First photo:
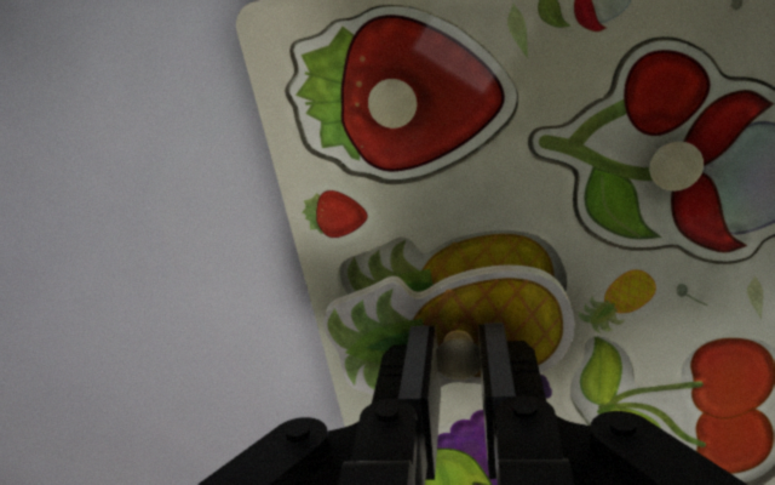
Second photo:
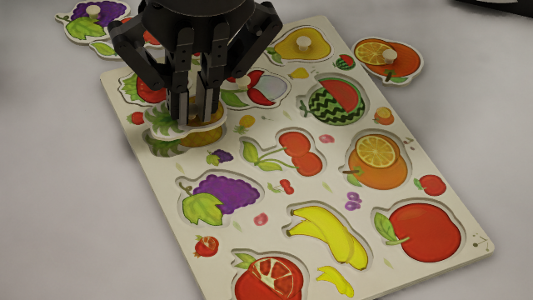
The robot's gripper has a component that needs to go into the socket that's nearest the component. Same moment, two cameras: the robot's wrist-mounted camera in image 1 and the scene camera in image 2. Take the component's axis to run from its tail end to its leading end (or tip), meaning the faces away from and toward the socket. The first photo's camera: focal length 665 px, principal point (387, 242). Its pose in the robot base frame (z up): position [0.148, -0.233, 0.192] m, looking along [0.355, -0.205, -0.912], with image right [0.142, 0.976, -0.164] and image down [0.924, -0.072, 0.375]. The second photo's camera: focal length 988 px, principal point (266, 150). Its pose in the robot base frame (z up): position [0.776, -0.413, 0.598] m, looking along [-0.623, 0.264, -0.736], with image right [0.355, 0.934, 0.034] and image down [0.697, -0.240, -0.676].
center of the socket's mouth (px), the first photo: (451, 294)
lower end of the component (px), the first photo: (449, 327)
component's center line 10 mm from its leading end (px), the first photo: (448, 348)
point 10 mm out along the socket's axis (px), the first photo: (448, 309)
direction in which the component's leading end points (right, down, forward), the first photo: [0.09, -0.46, 0.88]
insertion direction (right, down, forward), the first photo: [0.16, -0.38, 0.91]
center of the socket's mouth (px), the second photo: (186, 134)
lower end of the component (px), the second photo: (186, 116)
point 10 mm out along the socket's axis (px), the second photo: (185, 125)
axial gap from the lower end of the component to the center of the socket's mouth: 20 mm
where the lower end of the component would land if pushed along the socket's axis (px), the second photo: (187, 133)
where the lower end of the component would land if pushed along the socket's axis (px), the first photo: (454, 294)

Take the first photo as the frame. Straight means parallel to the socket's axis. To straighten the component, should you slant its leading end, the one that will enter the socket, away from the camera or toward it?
away

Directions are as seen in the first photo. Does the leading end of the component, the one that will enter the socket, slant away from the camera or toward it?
toward

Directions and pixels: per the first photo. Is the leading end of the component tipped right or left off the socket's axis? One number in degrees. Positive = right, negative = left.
-5

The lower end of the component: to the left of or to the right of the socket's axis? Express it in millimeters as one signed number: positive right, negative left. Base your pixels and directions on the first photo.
1

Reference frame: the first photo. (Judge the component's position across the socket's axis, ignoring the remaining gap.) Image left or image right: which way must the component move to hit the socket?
Image left

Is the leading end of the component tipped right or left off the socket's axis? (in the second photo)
left

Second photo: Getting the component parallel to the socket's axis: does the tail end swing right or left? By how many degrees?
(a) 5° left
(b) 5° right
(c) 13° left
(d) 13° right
a
